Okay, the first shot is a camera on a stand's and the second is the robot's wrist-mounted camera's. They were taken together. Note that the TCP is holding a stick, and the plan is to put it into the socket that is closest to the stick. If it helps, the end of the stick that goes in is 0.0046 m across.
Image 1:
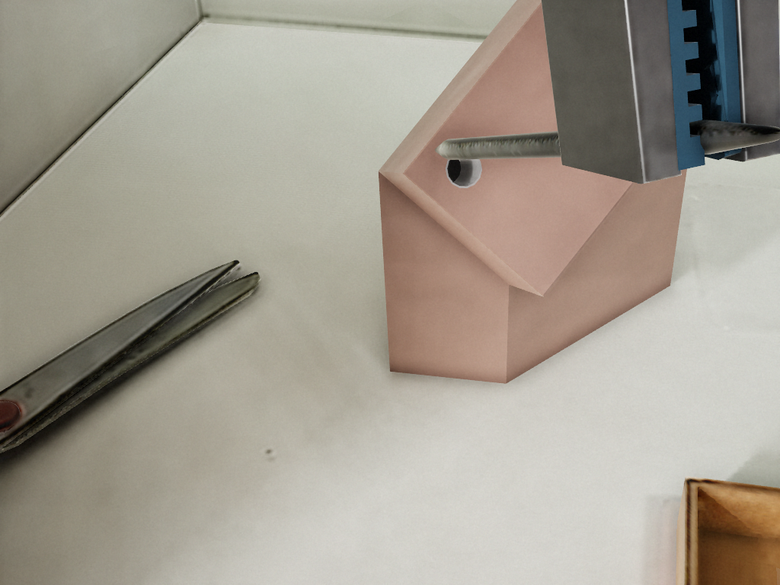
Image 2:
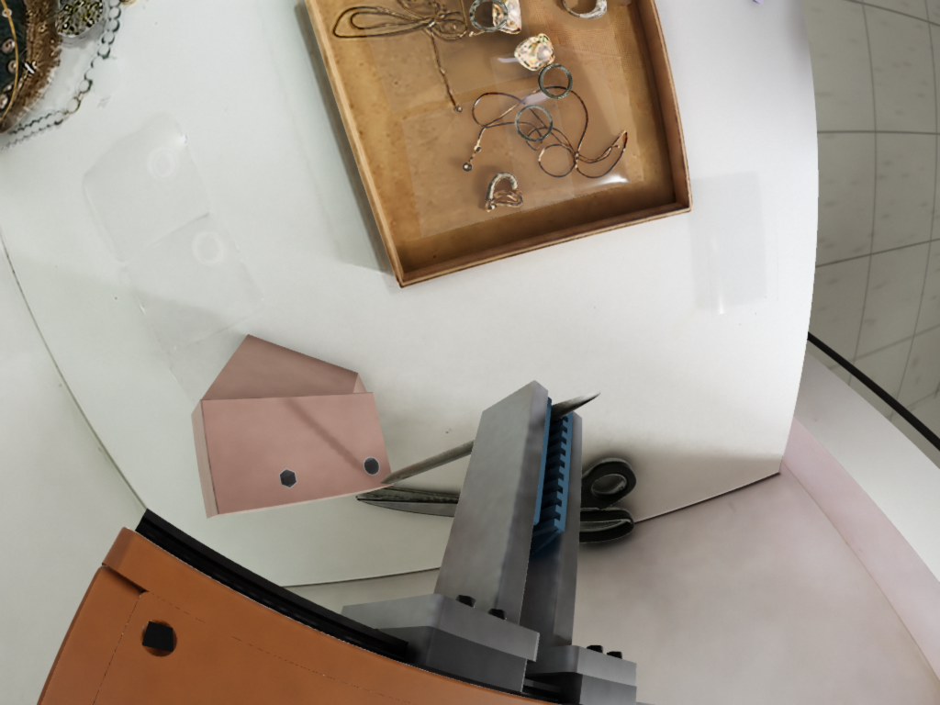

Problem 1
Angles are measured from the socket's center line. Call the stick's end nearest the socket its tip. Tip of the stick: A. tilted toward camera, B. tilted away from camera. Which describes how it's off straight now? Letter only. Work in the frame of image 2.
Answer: B
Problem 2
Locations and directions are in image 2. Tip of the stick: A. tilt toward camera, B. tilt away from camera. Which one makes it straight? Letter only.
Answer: A
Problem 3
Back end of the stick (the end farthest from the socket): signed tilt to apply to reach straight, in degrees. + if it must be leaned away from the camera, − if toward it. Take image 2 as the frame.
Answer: 2.6°
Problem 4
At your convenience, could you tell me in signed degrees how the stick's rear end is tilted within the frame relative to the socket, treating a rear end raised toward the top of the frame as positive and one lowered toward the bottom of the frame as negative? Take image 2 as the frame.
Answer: +1.9°
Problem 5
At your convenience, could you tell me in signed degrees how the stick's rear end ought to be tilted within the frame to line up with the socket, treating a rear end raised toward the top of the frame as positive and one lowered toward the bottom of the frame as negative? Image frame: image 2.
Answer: -1.9°
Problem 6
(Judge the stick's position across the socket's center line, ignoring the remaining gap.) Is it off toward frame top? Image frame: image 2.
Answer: No
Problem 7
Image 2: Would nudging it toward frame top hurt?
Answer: No
